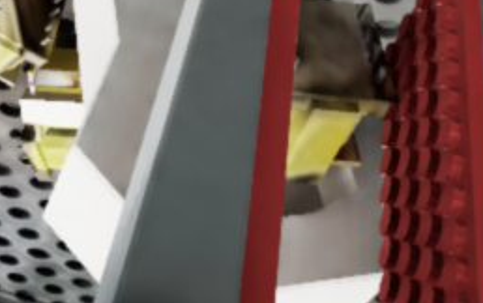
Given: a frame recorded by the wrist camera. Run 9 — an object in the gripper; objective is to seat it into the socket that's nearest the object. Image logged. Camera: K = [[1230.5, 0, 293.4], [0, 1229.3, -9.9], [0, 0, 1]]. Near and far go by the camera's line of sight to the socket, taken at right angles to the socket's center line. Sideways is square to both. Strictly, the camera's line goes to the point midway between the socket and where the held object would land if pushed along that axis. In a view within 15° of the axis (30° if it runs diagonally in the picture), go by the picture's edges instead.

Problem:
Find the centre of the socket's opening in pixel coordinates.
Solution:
(260, 129)
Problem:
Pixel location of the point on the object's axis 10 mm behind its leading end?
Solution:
(313, 68)
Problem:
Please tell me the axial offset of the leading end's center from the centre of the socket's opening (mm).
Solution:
3.7
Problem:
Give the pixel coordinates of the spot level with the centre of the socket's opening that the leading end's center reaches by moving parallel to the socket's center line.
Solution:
(275, 137)
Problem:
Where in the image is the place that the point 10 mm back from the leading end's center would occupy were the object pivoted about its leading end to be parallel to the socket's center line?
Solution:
(313, 79)
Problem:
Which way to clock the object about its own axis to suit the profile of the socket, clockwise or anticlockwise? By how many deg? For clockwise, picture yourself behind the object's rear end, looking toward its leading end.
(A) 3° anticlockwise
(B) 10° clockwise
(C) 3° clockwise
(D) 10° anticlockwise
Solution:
D
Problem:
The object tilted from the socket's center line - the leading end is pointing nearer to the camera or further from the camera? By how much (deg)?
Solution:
8° nearer
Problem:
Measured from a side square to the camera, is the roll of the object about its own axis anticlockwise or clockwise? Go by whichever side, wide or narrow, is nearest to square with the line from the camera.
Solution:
Anticlockwise
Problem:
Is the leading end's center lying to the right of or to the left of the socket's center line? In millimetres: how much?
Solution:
1.9 mm right
